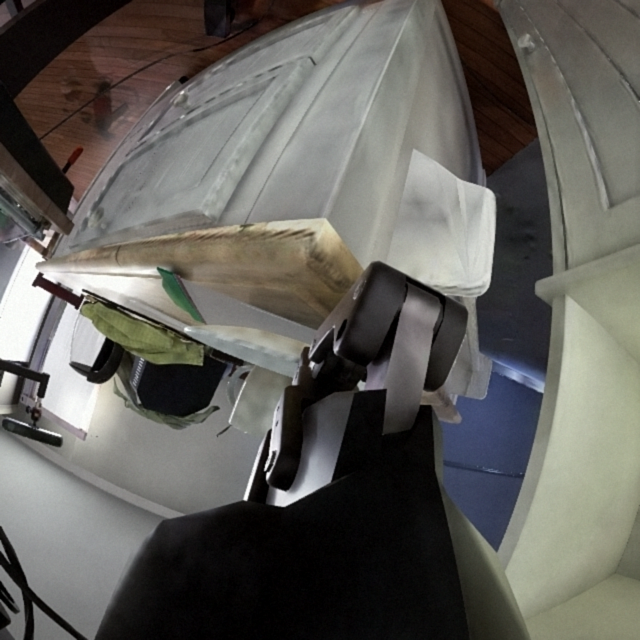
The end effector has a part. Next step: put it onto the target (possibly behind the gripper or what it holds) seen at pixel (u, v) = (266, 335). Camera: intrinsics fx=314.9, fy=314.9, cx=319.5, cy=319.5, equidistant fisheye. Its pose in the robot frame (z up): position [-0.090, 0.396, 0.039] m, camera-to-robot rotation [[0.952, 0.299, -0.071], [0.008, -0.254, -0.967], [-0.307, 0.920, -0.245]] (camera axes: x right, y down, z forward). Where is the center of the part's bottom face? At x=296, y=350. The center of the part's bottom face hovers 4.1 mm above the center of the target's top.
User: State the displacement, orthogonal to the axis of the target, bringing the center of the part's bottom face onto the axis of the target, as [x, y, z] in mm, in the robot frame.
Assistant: [-28.0, -4.2, 0.0]
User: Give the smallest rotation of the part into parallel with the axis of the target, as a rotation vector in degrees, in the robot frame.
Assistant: [0, -1, 0]
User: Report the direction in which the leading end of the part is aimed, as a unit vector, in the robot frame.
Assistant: [-0.01, 0.00, -1.00]
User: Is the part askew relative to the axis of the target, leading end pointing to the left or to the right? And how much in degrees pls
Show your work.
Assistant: Leading end at x=296, y=350
10 mm back along its center line: x=292, y=362
If it were straight, that would be at x=292, y=362
The difference has a component of 0.1 px to the right
At about 1.28 px/mm, that's 0.1 / 1.28 = 0.1 mm
Its rear end leans asin(0.1 / 10) = 1° that way, so its leading end points to the left
Final answer: Left, 1°
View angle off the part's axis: 82°
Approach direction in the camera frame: [0.31, -0.92, 0.24]
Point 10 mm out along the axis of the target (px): x=261, y=346
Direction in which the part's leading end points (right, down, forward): [0.30, -0.92, 0.24]
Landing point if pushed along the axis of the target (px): x=298, y=345
